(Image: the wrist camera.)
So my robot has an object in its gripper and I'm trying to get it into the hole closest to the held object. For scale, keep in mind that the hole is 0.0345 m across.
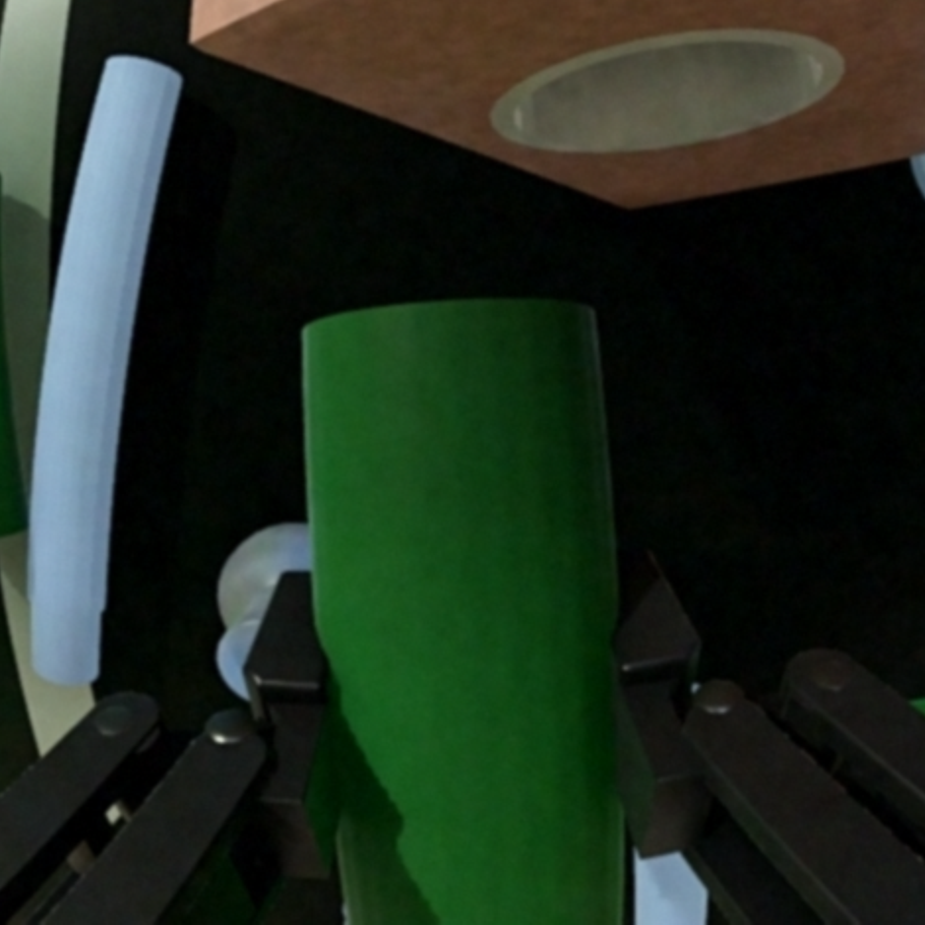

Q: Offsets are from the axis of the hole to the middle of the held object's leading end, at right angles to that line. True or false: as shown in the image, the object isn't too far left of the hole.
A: False
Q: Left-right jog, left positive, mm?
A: -25.9 mm
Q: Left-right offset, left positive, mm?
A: 25.9 mm
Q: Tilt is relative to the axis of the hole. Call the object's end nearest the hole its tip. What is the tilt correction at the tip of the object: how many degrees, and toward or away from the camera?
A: 8° toward the camera
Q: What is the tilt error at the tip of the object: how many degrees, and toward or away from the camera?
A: 8° away from the camera
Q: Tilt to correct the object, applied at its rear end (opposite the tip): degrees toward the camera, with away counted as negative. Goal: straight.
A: -8°
